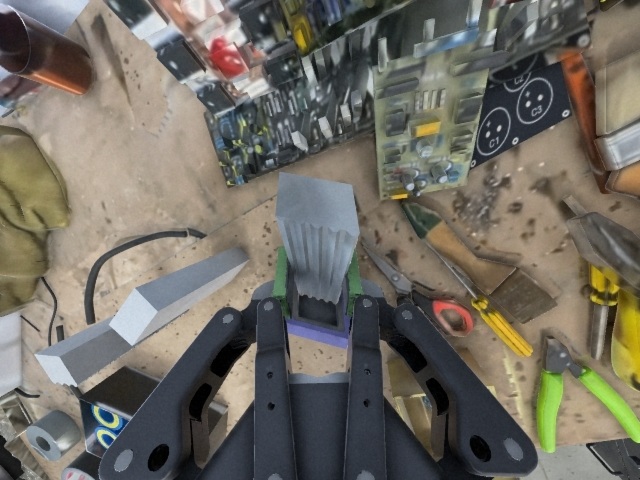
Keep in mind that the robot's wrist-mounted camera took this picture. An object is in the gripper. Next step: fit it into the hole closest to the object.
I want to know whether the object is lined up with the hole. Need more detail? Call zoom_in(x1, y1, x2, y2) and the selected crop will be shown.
zoom_in(190, 150, 440, 400)
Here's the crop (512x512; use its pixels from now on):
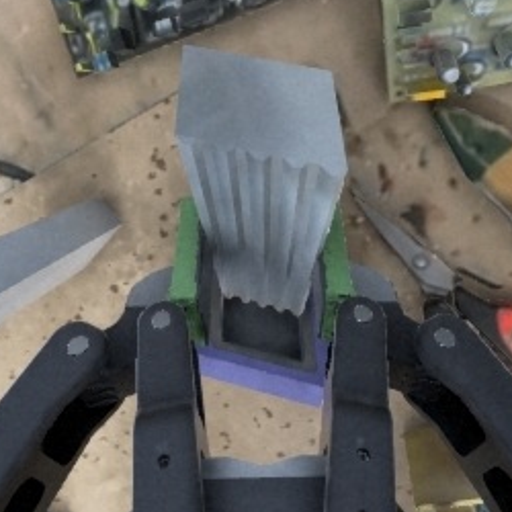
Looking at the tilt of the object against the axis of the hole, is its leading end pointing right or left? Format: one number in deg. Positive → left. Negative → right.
-1
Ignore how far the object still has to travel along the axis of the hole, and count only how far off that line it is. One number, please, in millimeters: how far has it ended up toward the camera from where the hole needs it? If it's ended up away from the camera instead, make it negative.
-15.9 mm
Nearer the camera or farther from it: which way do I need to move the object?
Nearer the camera.
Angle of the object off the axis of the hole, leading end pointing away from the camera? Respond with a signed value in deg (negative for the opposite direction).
14
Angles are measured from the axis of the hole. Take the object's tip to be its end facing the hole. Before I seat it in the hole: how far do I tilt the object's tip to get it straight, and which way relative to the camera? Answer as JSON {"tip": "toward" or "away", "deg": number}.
{"tip": "toward", "deg": 14}
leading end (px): (260, 274)
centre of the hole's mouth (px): (260, 316)
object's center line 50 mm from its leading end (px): (259, 225)
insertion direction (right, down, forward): [-0.02, 0.71, 0.71]
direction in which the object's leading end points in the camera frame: [0.00, 0.51, 0.86]
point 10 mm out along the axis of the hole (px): (260, 305)
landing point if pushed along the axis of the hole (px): (260, 284)
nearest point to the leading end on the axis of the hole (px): (260, 307)
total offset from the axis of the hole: 15.9 mm
